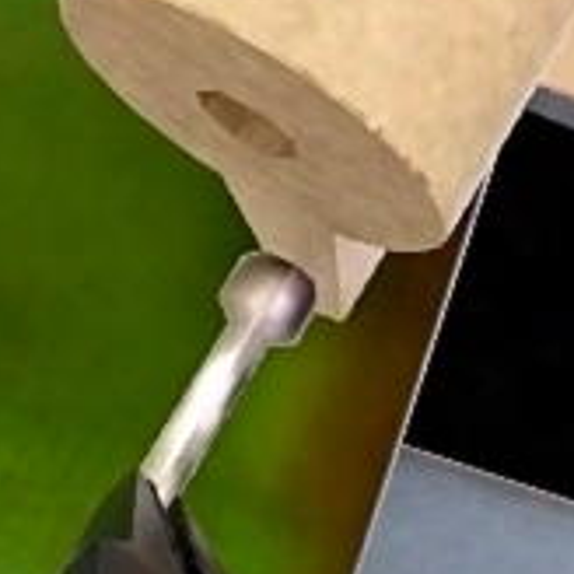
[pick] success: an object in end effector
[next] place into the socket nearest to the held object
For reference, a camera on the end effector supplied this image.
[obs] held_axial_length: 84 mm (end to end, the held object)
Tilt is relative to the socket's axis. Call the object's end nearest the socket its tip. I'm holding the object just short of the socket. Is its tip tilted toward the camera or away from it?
Away from the camera.
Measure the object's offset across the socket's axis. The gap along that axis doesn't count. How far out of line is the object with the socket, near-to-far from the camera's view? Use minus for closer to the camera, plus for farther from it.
+4.1 mm
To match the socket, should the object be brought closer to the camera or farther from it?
Closer
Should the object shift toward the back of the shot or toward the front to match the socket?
Toward the front
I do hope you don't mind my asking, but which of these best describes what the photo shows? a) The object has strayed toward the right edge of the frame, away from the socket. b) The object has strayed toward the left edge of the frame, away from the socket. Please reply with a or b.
a
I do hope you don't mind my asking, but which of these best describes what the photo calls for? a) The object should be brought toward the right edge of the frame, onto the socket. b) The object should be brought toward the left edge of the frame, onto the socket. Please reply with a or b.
b
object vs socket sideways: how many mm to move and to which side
13.5 mm, left
